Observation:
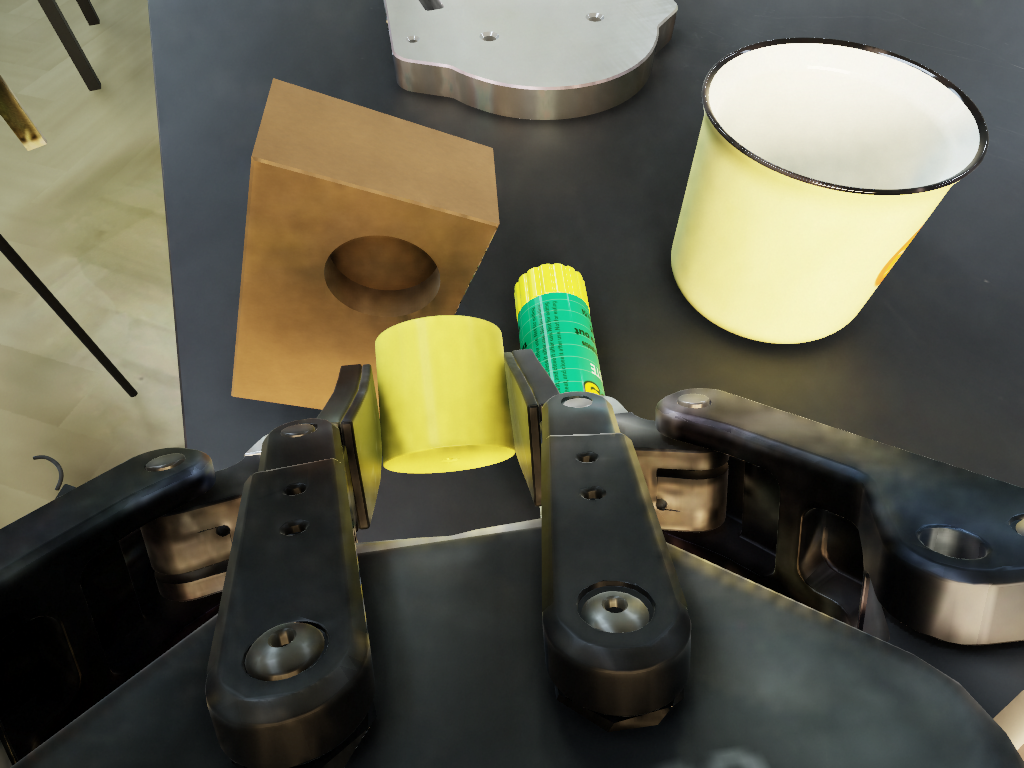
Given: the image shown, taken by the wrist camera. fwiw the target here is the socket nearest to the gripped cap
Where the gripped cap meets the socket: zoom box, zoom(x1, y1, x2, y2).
zoom(200, 40, 750, 590)
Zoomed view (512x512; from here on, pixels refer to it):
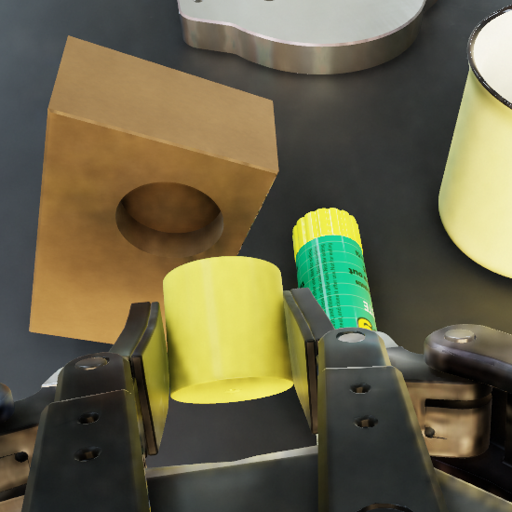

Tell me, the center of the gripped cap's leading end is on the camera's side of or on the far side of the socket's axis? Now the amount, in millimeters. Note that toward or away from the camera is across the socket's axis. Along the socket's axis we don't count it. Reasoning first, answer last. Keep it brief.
Leading end at [222, 280], socket at [170, 222]
Gap along the axis ≈ 35.6 mm
Pushed straight in, it lands at [222, 185]
Its miss has a component of 40.8 px towards the camera
Scale that way ≈ 2.44 px/mm
Offset = 40.8 / 2.44 = 16.7 mm
Answer: camera's side, 16.7 mm

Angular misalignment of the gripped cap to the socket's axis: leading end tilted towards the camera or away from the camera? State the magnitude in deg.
towards, 17°

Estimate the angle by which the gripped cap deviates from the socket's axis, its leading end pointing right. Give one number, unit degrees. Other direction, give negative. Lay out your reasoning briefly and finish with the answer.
Leading end at [222, 280]
20 mm back along its center line: [229, 355]
If it were straight, that would be at [222, 345]
The difference has a component of 8.3 px right
At about 4.14 px/mm, that's 8.3 / 4.14 = 2.0 mm
Its tail end leans asin(2.0 / 20) = 6° that way, so its leading end points left
Answer: -6

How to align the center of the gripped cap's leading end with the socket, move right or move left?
left

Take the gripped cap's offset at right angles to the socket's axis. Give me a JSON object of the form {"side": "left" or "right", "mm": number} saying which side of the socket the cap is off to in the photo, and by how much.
{"side": "right", "mm": 15.0}
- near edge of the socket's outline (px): [169, 182]
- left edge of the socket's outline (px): [115, 219]
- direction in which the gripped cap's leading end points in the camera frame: [-0.12, -0.95, 0.29]
